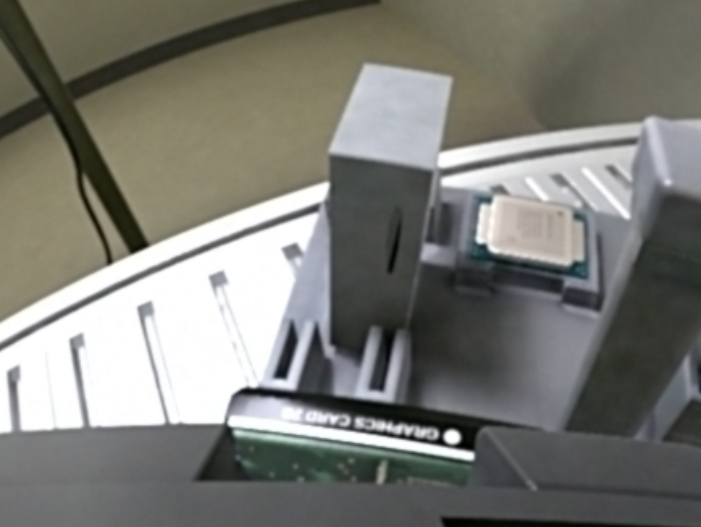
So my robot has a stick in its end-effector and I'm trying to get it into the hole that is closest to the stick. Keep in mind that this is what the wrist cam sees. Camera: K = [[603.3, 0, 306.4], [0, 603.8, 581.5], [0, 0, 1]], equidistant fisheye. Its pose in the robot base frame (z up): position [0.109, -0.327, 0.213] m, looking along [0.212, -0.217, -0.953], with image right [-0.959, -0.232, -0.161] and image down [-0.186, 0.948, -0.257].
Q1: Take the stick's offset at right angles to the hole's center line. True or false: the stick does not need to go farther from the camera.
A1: True
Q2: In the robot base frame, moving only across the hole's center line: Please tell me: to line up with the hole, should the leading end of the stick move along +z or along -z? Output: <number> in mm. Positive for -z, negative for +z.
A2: -9
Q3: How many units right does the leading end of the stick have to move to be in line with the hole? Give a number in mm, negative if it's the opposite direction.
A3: -12
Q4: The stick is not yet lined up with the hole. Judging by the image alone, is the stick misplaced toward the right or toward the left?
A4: Toward the right
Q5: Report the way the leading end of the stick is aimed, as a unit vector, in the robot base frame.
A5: [0.00, -1.00, 0.00]
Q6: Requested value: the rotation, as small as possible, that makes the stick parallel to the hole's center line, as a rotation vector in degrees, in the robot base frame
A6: [0, 0, 0]
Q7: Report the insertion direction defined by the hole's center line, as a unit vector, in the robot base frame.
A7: [0.00, -1.00, 0.00]
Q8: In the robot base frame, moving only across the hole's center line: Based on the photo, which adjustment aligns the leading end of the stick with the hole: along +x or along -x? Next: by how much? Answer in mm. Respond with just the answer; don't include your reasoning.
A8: +x, 10 mm
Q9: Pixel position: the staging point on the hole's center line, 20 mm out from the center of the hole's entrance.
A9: [382, 284]
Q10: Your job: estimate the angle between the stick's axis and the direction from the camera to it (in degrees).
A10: 66 deg
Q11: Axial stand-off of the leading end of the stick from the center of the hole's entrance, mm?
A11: 82 mm
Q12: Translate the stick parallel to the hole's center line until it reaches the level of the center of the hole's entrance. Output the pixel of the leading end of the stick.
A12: [424, 263]
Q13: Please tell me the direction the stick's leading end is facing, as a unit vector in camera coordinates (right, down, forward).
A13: [0.23, -0.95, 0.22]
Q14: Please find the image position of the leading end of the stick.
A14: [380, 479]
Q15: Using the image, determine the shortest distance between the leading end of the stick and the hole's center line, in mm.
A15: 14 mm
